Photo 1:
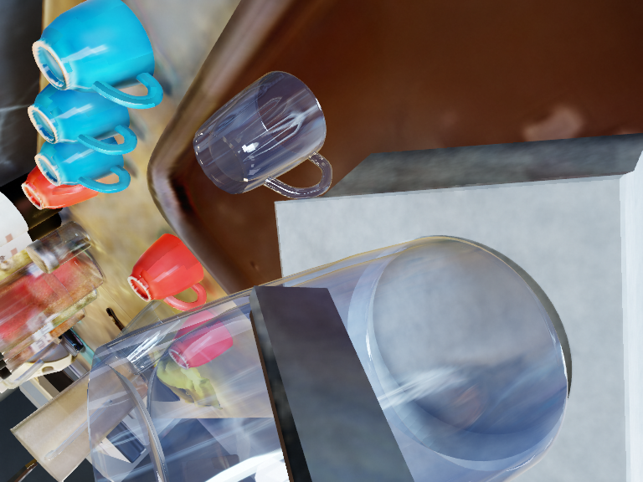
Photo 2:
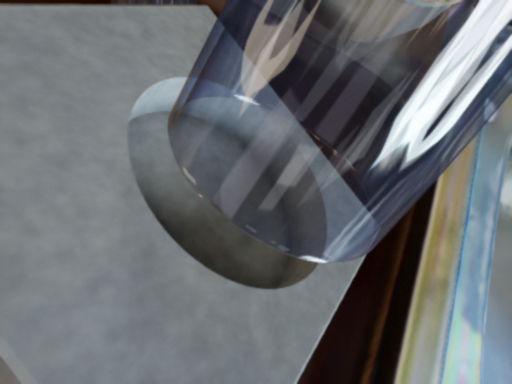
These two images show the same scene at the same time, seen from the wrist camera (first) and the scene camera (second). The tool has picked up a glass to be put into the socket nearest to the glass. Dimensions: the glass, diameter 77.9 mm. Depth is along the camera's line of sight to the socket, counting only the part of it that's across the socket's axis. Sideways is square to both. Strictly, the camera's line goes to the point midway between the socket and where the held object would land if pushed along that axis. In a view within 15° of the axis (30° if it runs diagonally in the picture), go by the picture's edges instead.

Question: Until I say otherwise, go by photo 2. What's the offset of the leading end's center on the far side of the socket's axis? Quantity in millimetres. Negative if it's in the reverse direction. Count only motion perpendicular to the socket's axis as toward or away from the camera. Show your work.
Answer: Photo 2: leading end at (279, 167), socket at (242, 172)
Photo 1: leading end at (448, 353), socket at (443, 348)
Let g be the gap along the axis, d the offset away from photo 2's camera, and s the offset downward in photo 2
s ≈ 6.7 mm
In photo 2 it looks 10.3 mm out along the axis: 0.79 g + 0.61 d - 0.02 s = 10.3
In photo 1 it looks -0.3 mm out along the axis: 0.51 g - 0.54 d - 0.67 s = -0.3
Solving: g = 11.1 mm, d = 2.7 mm
Answer: 2.7

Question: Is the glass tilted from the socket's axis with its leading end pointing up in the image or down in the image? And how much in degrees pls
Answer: Down, 14 deg

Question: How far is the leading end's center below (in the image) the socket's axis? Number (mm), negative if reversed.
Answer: 6.7
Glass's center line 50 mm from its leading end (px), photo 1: (333, 401)
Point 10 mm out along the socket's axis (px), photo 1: (432, 358)
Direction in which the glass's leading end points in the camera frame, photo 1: [0.78, -0.11, 0.62]
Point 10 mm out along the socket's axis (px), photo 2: (260, 156)
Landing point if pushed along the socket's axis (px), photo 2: (258, 184)
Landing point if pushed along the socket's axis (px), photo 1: (461, 342)

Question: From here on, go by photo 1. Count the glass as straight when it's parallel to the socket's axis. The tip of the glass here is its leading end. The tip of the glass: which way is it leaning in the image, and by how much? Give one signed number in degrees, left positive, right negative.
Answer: -15°
